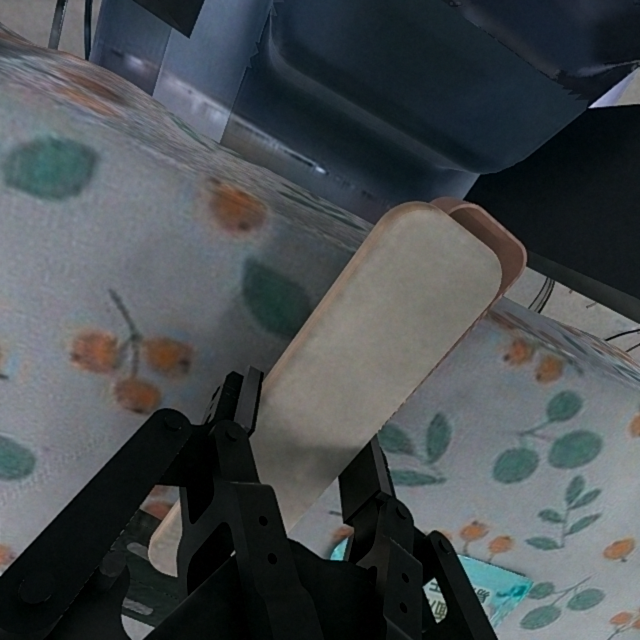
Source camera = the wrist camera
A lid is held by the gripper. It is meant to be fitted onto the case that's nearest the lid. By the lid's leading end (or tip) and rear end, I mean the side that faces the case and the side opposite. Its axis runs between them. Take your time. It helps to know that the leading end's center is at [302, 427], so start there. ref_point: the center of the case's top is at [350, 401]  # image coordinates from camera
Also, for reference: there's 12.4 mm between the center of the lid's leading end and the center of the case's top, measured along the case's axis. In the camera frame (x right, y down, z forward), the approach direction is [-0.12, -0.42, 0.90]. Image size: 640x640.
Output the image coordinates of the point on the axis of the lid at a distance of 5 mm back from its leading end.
[303, 435]
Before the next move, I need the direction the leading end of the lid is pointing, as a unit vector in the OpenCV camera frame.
[-0.12, -0.42, 0.90]
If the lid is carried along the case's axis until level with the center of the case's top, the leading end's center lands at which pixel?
[300, 408]
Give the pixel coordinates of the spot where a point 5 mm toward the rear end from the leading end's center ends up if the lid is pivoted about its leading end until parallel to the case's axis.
[303, 435]
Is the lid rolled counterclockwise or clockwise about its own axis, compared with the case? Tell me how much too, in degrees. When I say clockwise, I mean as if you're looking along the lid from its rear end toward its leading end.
Counterclockwise, 1 deg
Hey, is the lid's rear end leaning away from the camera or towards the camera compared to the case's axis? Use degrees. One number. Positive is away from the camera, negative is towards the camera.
0
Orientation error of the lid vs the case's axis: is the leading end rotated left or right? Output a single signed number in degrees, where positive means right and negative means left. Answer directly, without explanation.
0
